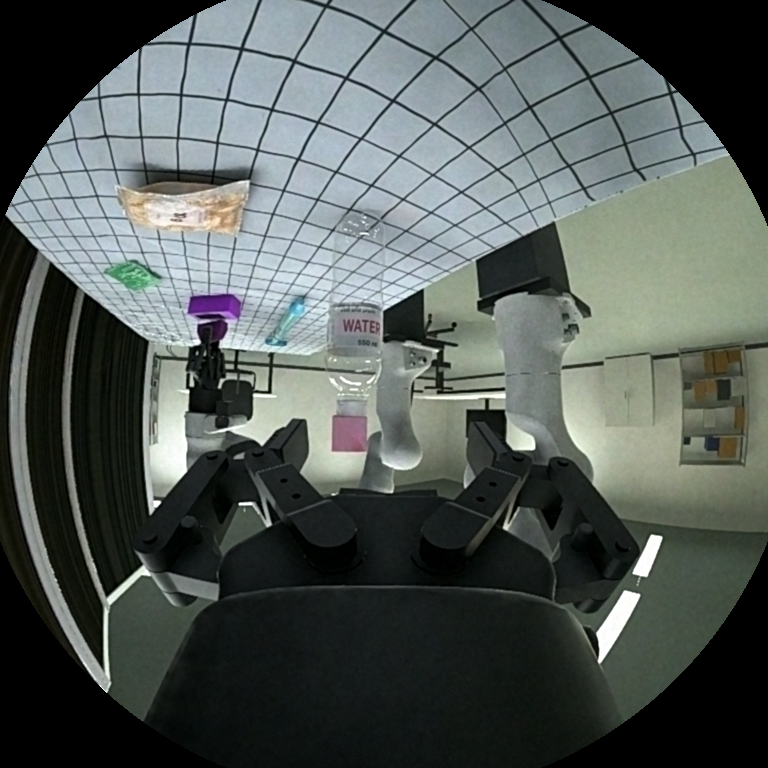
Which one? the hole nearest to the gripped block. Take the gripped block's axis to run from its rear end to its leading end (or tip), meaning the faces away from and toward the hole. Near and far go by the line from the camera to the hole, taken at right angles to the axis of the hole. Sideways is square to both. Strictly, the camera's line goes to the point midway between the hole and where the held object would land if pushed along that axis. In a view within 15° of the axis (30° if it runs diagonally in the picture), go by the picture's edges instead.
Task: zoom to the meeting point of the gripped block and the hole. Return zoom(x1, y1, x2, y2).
zoom(160, 270, 260, 370)
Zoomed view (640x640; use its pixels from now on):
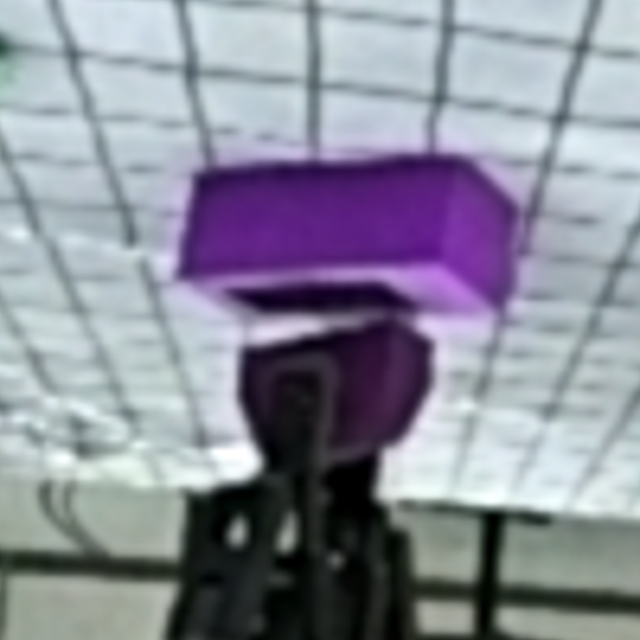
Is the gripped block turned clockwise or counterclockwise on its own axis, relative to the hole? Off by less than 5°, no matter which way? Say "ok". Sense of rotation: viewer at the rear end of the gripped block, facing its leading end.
ok
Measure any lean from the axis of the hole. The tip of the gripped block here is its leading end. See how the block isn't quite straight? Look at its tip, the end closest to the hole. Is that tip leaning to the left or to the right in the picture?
Left
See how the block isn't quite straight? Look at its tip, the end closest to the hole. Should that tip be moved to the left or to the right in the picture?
Right
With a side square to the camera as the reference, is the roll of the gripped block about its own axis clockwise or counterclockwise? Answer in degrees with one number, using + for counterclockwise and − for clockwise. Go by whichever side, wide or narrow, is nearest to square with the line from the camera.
30
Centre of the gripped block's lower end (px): (336, 343)
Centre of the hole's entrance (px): (319, 297)
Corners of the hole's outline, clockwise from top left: (216, 287), (380, 278), (423, 308), (263, 315)
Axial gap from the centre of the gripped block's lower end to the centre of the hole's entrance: 1.4 cm
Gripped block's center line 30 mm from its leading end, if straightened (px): (324, 432)
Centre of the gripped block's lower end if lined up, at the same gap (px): (313, 339)
